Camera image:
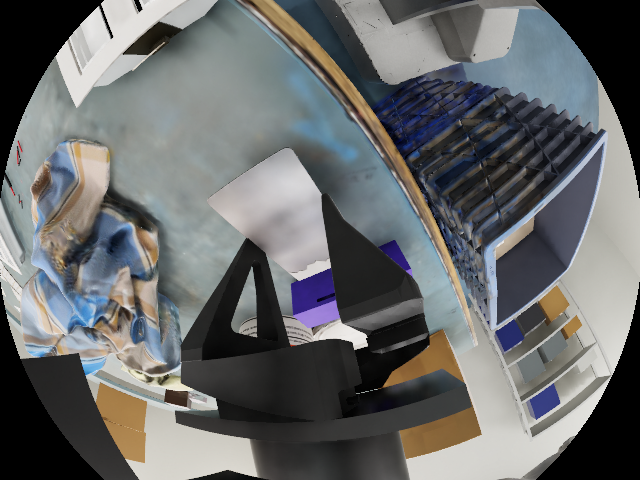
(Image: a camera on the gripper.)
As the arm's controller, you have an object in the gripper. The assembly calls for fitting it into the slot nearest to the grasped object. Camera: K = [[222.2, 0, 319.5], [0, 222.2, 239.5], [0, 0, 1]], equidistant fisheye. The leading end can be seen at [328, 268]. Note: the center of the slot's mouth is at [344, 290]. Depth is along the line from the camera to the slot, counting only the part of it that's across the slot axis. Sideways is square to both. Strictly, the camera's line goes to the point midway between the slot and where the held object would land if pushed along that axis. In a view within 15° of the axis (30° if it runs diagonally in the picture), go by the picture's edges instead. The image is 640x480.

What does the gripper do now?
Tilt the object's back end 5 degrees right and 6 degrees farther from the camera, pivoting on its leading end. Move the object 1 mm right. Then guide it straight in.

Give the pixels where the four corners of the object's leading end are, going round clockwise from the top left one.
[298, 279], [358, 253], [359, 255], [299, 281]

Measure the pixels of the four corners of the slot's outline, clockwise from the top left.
[316, 299], [372, 277], [373, 280], [316, 302]

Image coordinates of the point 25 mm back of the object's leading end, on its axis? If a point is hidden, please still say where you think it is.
[311, 250]

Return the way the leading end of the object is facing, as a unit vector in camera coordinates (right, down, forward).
[0.44, 0.54, 0.71]

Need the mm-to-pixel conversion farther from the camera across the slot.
0.9

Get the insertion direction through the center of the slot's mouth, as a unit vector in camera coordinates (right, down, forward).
[0.42, 0.65, 0.63]

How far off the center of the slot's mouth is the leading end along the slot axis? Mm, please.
34 mm
